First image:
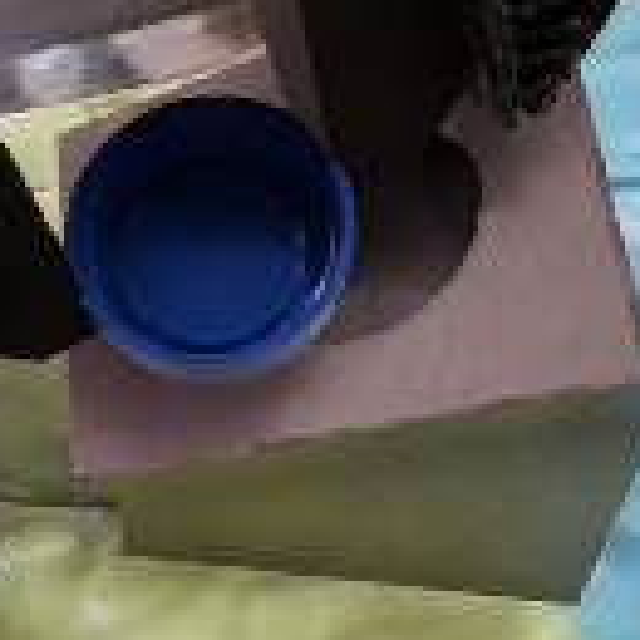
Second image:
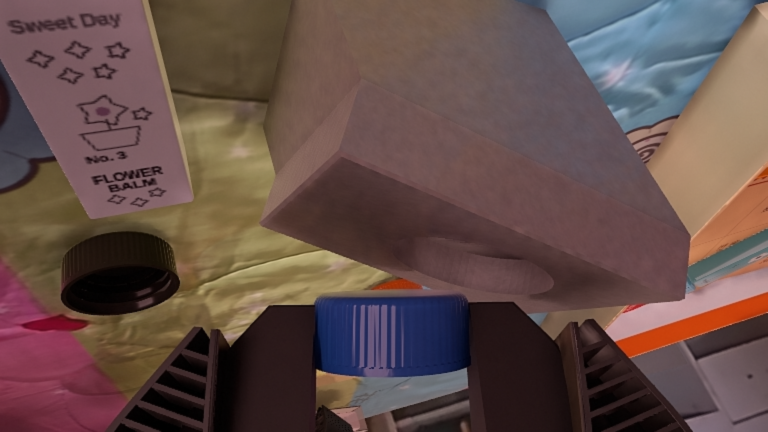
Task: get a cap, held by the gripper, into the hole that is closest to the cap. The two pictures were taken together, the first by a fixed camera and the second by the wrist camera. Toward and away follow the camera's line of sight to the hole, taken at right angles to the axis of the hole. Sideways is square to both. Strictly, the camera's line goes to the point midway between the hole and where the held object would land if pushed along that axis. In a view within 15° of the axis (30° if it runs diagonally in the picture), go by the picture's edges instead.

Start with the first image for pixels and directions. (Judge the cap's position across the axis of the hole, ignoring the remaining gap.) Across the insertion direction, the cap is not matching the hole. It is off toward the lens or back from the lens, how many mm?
Back from the lens, 2.2 mm.
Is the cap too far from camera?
Yes
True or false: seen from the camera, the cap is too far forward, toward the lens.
False
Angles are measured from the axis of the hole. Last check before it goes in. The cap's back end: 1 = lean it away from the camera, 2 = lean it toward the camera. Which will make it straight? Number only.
1
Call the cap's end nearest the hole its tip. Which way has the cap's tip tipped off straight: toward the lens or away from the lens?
Away from the lens, by 17°.
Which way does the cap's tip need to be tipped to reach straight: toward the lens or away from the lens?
Toward the lens, by 17°.
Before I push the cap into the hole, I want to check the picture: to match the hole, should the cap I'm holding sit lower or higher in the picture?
higher
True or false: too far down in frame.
True
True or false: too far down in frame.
True
